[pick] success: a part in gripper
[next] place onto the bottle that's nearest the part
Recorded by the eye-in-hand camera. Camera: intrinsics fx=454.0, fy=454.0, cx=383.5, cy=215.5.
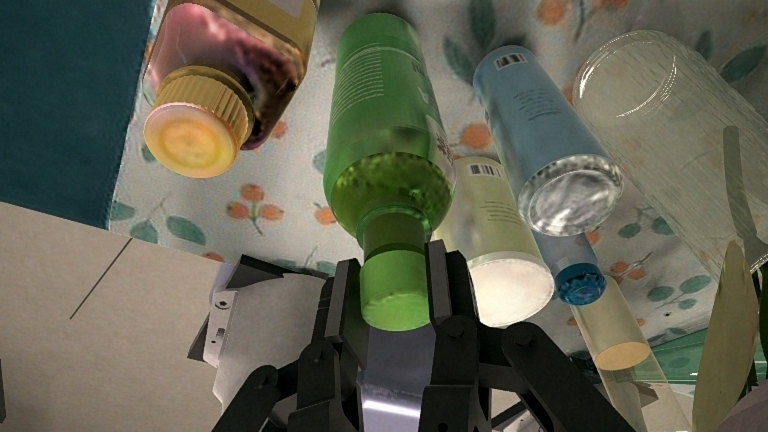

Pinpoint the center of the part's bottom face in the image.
[397, 272]

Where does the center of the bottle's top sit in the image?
[396, 265]

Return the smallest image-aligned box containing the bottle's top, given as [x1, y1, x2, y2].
[364, 242, 429, 286]

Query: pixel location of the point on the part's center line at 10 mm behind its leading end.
[399, 294]

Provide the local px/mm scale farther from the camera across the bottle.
1.7

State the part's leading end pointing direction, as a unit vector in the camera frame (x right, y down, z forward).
[-0.05, -0.75, 0.66]

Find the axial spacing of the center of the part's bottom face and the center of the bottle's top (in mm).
4

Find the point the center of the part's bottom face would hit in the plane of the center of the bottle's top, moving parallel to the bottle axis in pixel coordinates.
[396, 265]

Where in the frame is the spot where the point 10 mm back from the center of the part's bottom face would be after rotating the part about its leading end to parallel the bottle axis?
[398, 293]

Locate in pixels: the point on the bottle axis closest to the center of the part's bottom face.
[397, 272]

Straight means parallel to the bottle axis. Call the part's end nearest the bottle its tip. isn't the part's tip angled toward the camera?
yes

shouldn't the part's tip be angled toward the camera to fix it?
no

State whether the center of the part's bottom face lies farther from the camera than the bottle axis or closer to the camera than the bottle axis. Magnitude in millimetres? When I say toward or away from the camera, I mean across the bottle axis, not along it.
0 mm

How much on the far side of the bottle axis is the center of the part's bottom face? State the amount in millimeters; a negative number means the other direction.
0

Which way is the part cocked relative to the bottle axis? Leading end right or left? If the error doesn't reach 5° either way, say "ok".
ok

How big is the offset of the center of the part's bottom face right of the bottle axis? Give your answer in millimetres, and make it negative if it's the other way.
0
